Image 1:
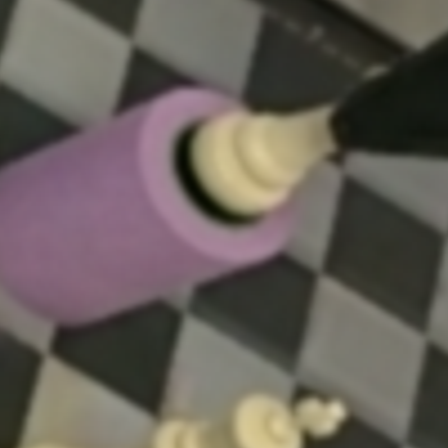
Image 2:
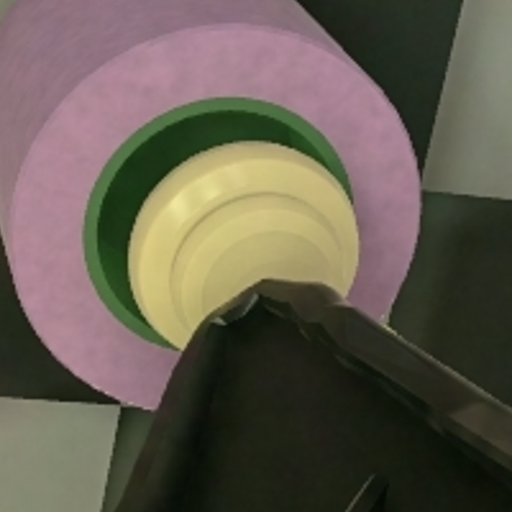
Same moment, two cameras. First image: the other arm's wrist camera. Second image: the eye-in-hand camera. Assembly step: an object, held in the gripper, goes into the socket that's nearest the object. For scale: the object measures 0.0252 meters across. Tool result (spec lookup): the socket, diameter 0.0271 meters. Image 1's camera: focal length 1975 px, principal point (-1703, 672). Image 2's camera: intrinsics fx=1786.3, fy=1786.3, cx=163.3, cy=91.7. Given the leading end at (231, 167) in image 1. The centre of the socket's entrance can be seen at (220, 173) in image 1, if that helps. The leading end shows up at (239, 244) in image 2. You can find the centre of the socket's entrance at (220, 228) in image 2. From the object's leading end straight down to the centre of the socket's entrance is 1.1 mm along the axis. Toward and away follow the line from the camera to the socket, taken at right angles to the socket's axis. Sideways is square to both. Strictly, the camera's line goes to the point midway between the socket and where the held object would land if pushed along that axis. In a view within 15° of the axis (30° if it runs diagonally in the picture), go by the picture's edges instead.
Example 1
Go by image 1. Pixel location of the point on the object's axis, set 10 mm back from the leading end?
(279, 148)
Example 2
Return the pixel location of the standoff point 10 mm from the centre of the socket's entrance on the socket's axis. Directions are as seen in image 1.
(266, 155)
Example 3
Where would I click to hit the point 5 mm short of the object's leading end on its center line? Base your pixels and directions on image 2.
(251, 265)
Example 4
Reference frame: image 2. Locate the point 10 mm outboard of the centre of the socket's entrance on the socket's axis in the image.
(241, 266)
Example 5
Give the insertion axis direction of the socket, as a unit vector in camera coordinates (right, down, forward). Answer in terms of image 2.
[-0.19, -0.32, 0.93]
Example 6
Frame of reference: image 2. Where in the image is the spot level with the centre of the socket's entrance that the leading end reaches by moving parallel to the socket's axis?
(236, 240)
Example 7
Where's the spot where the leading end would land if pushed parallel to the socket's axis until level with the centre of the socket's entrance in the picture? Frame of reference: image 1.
(226, 169)
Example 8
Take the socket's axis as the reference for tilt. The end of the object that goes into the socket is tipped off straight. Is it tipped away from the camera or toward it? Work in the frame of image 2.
toward
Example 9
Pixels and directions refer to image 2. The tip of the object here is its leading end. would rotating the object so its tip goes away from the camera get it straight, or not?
yes
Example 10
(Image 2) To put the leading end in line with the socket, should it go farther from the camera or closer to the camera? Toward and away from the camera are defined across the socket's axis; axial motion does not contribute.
closer
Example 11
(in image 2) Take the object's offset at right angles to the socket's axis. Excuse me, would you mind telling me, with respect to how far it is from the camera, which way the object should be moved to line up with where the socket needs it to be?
Nearer the camera
